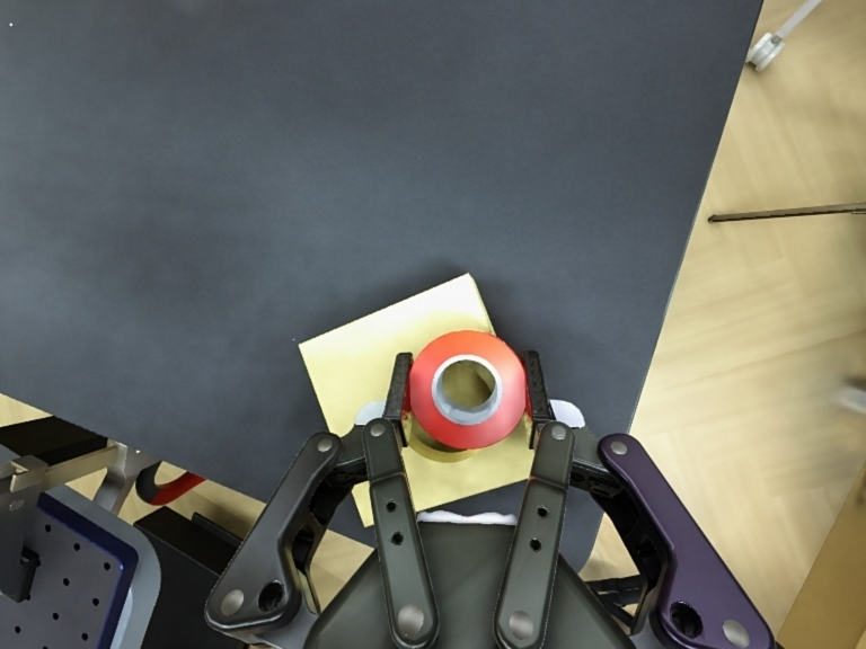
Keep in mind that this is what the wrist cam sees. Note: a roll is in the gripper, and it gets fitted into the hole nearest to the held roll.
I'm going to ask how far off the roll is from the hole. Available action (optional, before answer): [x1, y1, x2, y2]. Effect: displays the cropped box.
[340, 190, 670, 520]
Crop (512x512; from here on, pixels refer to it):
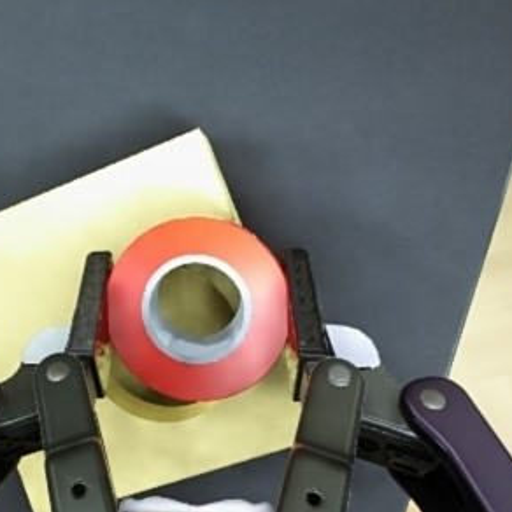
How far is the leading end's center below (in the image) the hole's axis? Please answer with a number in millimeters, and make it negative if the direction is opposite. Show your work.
Leading end at (199, 294), hole at (160, 342)
Gap along the axis ≈ 3.4 mm
Pushed straight in, it lands at (200, 293)
Its miss has a component of 51.3 px toward the top of the picture
Scale that way ≈ 3.04 px/mm
Offset = 51.3 / 3.04 = 16.9 mm
Answer: -16.9
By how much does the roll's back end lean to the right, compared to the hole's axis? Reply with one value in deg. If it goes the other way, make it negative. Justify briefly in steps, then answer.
Leading end at (199, 294)
20 mm back along its center line: (196, 306)
If it were straight, that would be at (192, 306)
The difference has a component of 4.6 px to the right
At about 3.52 px/mm, that's 4.6 / 3.52 = 1.3 mm
Its back end leans asin(1.3 / 20) = 4° that way, so its leading end points to the left
Answer: 4
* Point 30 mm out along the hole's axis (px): (142, 369)
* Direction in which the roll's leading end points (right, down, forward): [0.13, -0.01, 0.99]
